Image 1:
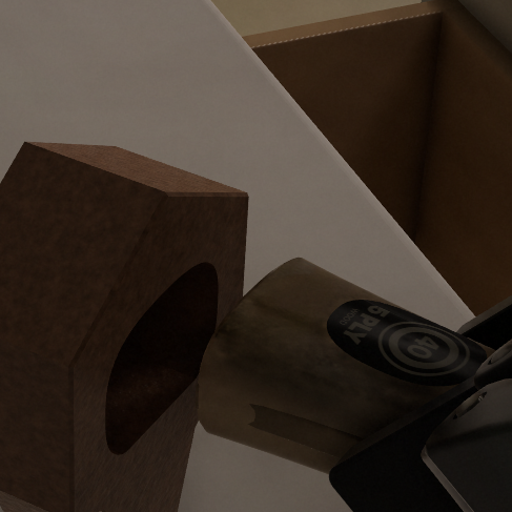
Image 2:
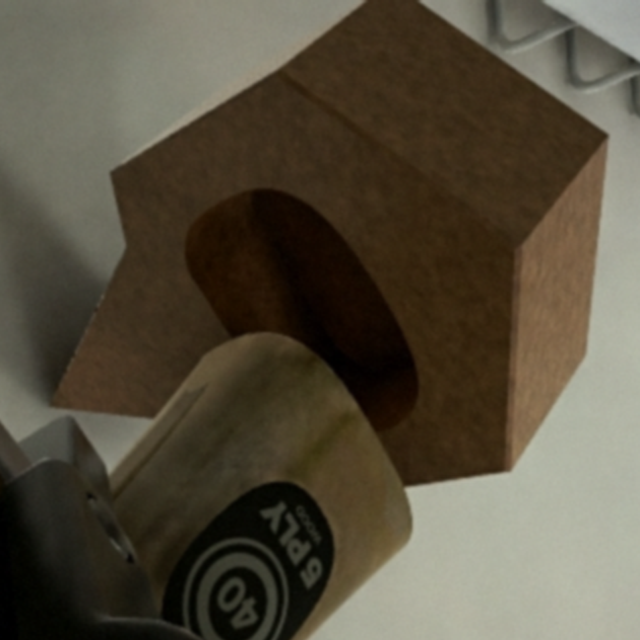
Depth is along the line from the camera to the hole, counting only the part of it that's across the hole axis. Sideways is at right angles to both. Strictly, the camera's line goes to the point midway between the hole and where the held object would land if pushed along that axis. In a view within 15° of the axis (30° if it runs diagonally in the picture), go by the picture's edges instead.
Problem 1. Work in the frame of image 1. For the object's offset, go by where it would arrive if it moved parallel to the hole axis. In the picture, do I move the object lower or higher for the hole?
Move it lower in the picture.
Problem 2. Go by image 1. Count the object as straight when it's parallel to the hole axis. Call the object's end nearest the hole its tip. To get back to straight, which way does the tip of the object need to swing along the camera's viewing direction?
Toward the camera
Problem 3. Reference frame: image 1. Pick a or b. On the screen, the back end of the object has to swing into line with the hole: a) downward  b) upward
b
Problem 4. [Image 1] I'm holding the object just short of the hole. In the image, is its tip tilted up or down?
Up
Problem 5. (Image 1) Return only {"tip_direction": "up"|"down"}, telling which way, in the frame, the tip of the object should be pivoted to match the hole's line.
{"tip_direction": "down"}
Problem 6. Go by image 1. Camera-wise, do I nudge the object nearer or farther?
nearer
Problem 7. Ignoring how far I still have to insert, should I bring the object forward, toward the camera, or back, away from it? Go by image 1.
I should bring it forward.
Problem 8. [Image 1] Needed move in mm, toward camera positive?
11 mm
